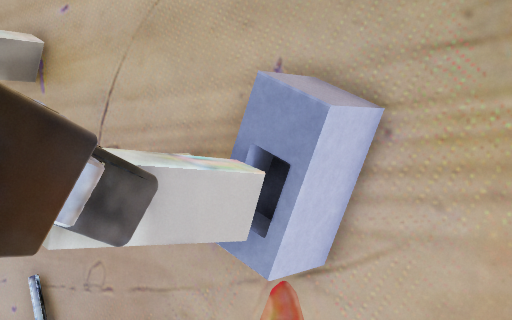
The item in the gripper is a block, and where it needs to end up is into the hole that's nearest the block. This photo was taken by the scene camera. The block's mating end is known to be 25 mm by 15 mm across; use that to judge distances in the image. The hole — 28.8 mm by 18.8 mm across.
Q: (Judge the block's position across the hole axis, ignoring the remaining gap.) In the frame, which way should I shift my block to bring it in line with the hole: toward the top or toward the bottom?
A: top
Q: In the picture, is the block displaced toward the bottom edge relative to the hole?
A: Yes
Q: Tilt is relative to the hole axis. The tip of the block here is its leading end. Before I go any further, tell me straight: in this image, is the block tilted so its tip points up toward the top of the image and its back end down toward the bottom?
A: No
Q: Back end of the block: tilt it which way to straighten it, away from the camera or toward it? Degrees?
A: Toward the camera, 2°
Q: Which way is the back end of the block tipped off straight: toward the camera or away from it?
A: The back end is tipped away from the camera.
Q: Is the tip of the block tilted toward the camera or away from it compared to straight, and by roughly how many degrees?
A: Toward the camera, 2°
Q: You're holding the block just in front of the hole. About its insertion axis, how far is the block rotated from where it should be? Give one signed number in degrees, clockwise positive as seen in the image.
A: -7°
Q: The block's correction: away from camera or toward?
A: Toward the camera.
